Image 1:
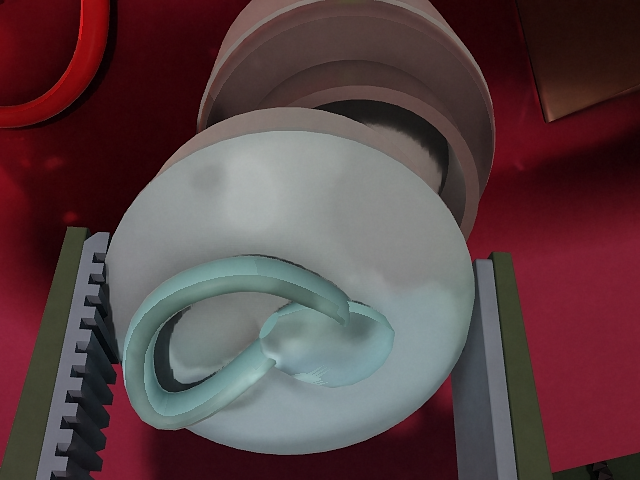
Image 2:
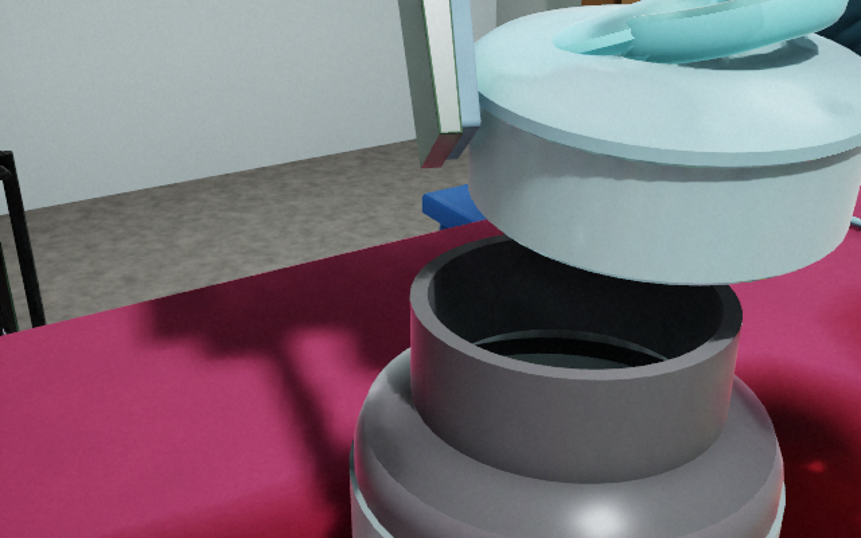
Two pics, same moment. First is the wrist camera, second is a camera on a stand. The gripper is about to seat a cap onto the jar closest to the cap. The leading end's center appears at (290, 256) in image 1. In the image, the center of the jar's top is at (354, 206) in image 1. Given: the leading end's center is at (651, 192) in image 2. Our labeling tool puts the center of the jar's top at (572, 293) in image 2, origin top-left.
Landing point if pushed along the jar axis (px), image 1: (291, 218)
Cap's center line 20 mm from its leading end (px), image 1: (290, 305)
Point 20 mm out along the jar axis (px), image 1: (361, 252)
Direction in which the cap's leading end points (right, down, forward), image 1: [-0.03, -0.42, 0.91]
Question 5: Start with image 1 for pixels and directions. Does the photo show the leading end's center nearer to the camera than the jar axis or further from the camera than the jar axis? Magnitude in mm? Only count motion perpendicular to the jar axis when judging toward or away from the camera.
Further, 2 mm
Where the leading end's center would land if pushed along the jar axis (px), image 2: (642, 278)
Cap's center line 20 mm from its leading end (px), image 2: (668, 80)
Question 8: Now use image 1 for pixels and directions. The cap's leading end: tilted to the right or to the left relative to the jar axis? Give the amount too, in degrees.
Left, 1°
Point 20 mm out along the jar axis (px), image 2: (580, 185)
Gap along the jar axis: 17 mm
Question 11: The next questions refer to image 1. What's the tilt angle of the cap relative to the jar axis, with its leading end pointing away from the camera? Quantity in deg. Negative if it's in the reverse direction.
5
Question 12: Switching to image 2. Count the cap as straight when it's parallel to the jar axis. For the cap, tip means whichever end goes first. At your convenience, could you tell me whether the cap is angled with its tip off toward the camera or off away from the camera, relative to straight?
Away
